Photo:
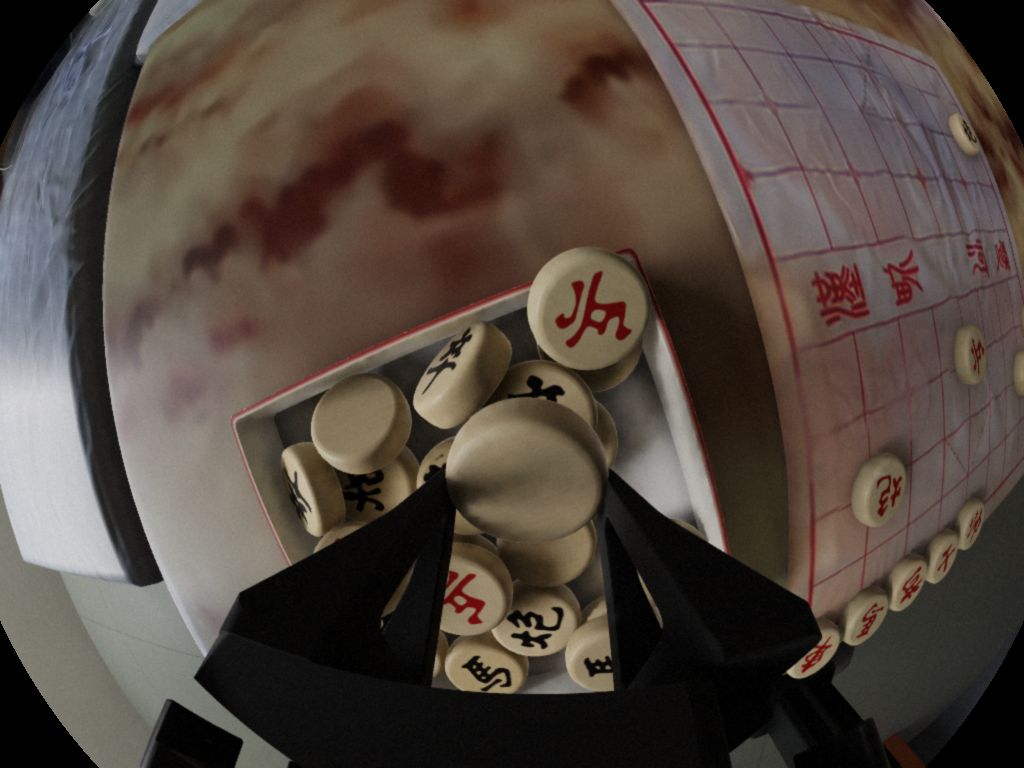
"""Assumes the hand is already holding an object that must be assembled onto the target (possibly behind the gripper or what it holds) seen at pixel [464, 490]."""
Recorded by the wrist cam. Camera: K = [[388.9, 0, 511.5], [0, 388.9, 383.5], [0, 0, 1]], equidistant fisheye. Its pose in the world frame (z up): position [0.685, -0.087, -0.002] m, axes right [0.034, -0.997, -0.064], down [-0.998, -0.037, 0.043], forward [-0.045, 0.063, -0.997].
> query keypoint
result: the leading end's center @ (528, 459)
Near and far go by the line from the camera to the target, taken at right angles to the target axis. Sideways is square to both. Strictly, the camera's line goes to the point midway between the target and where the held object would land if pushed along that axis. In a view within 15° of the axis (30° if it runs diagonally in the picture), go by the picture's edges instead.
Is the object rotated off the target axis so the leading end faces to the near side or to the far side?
Near side
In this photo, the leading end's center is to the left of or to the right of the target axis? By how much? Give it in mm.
16.8 mm right
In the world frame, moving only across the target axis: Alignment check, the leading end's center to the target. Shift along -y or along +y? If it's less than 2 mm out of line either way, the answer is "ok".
+y
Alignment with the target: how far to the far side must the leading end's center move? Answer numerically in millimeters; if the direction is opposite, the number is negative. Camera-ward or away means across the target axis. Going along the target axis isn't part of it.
+34.5
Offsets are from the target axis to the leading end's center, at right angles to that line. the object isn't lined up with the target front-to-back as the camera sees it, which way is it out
forward, toward the camera
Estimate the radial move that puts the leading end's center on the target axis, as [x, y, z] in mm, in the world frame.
[-26.5, 27.7, 0.0]
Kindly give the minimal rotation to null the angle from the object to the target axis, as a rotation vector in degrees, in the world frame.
[1, 23, 0]
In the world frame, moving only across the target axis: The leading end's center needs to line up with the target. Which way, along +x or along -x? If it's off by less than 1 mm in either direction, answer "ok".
-x
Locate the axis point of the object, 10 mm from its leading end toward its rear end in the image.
(526, 480)
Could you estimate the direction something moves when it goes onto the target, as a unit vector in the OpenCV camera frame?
[0.06, -0.04, 1.00]
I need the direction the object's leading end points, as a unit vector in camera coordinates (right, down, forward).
[0.09, -0.44, 0.90]
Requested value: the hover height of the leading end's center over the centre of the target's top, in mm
44.6
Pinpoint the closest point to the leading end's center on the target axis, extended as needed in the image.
(440, 531)
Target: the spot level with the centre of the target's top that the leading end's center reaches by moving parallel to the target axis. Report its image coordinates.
(531, 434)
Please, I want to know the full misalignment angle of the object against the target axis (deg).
23
